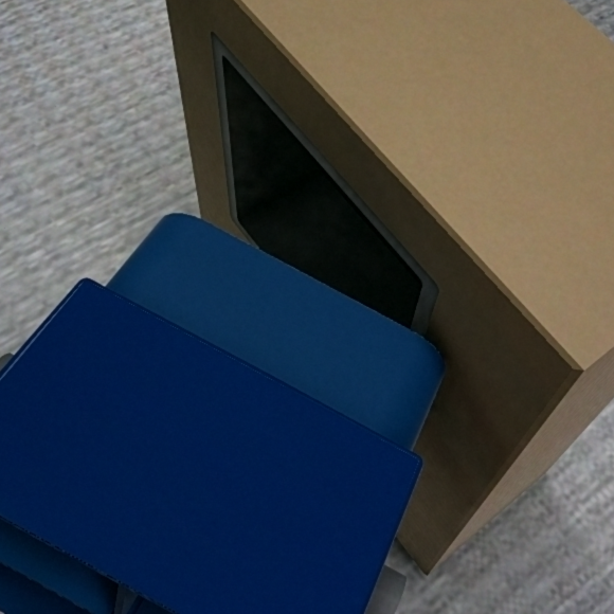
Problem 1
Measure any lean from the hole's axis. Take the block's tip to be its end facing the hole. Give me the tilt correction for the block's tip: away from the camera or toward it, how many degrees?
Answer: Toward the camera, 20°

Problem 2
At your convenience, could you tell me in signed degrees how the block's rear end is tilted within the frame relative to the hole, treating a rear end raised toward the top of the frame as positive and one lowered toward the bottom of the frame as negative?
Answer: -22°

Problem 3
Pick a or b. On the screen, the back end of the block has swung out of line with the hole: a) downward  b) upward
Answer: a

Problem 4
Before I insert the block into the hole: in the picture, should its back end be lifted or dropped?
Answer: Lifted

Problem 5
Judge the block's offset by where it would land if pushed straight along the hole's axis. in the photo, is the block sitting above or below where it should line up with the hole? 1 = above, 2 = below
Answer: 2

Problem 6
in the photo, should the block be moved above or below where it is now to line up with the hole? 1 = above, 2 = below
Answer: 1

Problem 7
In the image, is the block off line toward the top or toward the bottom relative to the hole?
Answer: Toward the bottom

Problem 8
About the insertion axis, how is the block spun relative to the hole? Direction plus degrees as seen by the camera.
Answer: CW 5°

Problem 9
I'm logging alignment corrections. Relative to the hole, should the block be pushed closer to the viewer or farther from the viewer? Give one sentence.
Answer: It should be pushed farther from the viewer.
